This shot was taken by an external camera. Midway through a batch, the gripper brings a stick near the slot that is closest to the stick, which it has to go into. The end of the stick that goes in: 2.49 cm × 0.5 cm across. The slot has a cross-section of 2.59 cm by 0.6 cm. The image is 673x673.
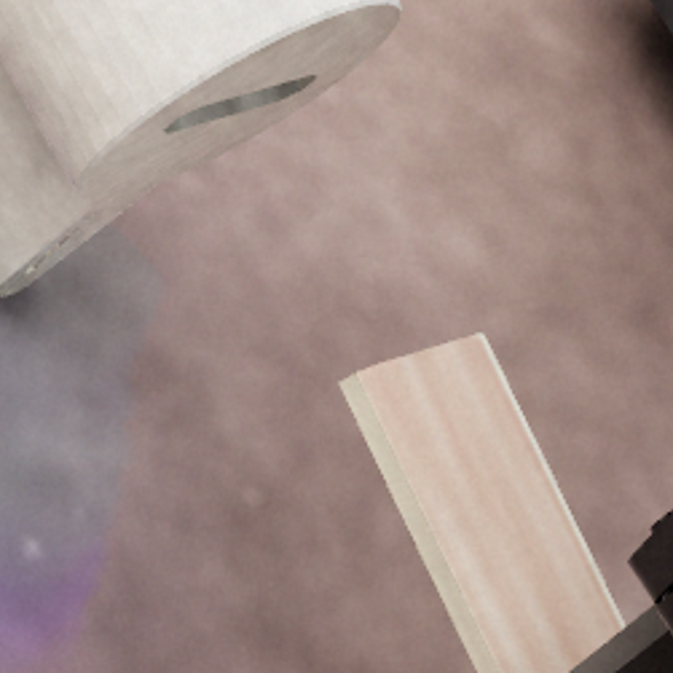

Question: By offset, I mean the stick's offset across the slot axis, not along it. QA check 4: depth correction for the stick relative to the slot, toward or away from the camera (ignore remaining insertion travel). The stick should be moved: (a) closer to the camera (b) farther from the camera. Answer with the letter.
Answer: b
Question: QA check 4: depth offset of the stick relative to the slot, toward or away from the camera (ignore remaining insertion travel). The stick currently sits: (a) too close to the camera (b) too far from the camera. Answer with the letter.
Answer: a
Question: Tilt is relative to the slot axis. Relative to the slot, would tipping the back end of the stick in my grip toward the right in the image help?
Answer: Yes
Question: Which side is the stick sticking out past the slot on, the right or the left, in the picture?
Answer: right
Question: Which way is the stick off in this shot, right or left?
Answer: It's off to the right.
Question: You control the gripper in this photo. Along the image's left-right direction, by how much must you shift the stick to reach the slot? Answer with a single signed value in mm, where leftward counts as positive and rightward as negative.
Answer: +2.2 mm
